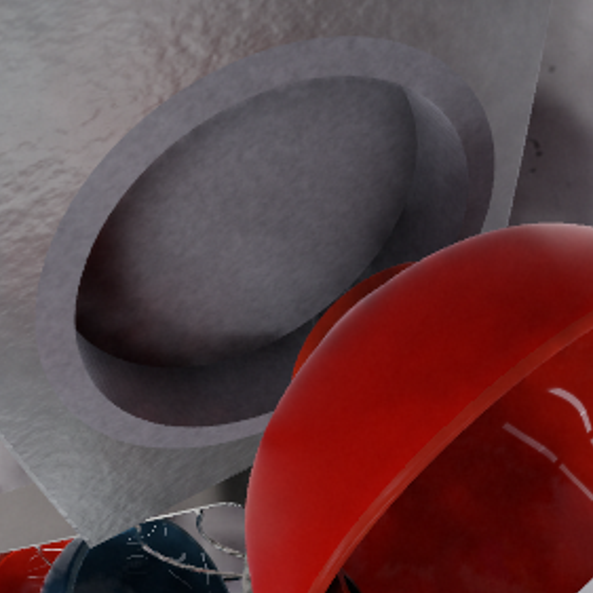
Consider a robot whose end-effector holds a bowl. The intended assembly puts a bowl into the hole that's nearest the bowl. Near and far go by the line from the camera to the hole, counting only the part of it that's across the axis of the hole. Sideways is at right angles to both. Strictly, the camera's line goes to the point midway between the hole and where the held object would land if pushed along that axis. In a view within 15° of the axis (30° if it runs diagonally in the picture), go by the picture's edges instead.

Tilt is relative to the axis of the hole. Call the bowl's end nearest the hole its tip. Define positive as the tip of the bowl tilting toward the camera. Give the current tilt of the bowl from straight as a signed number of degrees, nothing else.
-8
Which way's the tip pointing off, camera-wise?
Away from the camera.
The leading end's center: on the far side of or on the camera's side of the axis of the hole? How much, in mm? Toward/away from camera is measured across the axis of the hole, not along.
33.2 mm to the far side
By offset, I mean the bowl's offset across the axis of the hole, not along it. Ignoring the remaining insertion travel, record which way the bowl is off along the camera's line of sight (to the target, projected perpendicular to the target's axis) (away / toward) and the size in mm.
Away, 33.2 mm
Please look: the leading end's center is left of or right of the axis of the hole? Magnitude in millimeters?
6.0 mm right
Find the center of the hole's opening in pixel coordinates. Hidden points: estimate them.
x=290, y=277
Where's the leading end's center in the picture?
x=384, y=352
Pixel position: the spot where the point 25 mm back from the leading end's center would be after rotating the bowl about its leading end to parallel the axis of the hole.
x=447, y=432
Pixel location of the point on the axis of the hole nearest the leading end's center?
x=309, y=302
